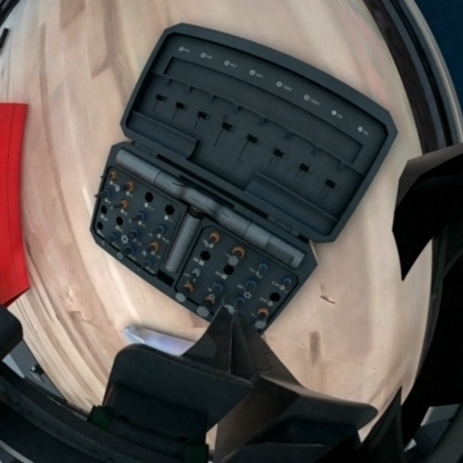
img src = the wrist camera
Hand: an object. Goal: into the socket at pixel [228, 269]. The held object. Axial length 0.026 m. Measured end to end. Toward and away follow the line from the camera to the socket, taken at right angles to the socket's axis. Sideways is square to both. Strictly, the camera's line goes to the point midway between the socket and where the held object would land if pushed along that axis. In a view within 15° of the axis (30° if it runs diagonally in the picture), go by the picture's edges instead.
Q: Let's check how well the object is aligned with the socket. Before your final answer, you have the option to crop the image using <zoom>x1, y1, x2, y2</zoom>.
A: <zoom>180, 230, 280, 330</zoom>
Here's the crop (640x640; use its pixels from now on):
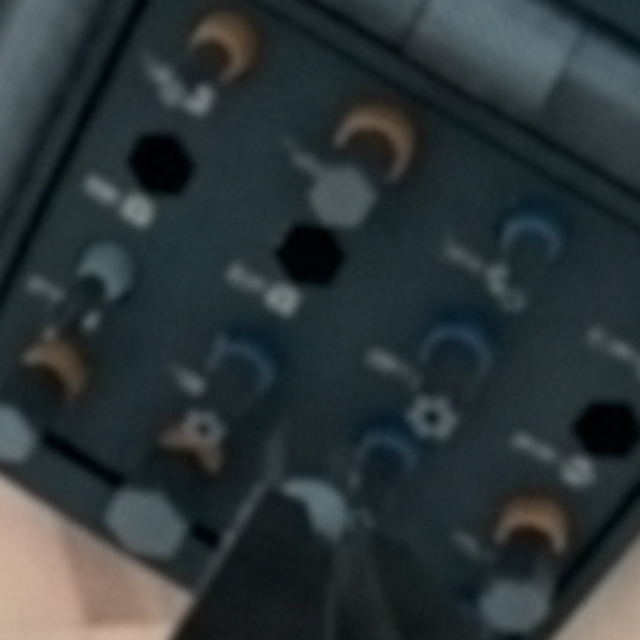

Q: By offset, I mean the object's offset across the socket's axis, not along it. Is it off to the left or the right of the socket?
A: right

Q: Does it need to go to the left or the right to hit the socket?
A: left

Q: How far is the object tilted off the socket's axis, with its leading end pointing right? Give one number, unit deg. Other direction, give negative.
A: -15

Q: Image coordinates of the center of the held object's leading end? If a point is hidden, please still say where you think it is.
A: [309, 439]

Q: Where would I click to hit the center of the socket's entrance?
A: [310, 255]

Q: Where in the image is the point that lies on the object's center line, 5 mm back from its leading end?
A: [308, 475]

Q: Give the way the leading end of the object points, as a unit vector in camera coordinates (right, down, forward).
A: [0.01, -0.36, 0.93]

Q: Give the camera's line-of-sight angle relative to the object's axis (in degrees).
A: 37

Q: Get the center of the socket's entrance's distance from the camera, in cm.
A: 15.8 cm

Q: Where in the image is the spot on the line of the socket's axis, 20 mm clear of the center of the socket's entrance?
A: [251, 346]

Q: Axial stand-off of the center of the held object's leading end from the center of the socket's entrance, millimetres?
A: 29.1 mm
